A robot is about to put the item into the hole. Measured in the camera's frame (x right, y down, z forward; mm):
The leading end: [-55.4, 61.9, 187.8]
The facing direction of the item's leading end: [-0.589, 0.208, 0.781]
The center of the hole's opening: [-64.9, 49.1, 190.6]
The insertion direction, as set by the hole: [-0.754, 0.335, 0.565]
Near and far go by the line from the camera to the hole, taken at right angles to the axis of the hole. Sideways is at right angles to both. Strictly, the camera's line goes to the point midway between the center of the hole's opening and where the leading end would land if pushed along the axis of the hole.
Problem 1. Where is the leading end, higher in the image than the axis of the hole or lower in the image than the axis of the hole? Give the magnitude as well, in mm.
15.3 mm lower
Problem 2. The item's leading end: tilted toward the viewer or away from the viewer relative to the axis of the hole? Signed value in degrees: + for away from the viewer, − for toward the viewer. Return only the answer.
+16
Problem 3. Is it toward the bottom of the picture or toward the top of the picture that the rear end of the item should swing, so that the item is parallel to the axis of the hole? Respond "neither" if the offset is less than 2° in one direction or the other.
up
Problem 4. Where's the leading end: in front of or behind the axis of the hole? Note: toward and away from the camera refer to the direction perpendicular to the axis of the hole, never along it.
behind
